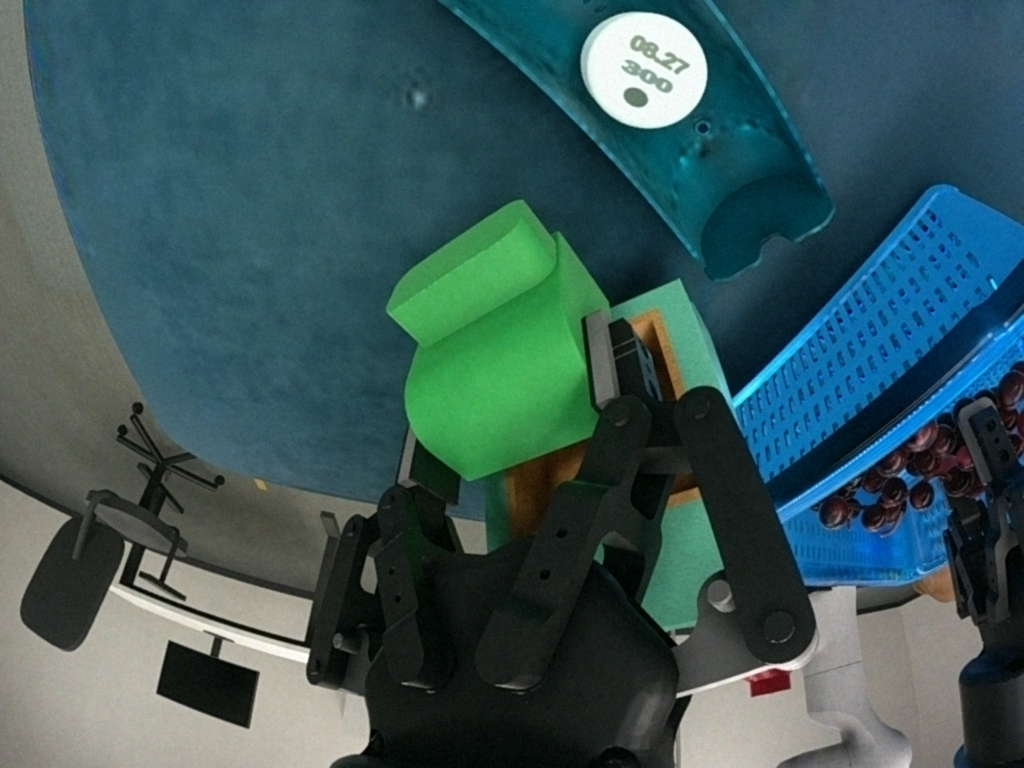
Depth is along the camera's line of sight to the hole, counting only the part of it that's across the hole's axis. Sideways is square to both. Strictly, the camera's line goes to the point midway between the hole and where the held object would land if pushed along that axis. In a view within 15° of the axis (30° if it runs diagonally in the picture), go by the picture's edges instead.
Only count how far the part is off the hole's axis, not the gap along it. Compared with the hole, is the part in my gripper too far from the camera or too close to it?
It's too far from the camera.
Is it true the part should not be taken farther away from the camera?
Yes
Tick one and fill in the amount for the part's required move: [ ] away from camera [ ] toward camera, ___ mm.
Toward camera, 18.7 mm
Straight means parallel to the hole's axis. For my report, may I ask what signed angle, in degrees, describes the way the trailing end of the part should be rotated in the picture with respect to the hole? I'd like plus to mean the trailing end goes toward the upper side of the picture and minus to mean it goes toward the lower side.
-7°
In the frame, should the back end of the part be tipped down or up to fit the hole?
down
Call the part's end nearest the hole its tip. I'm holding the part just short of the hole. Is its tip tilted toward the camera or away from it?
Toward the camera.
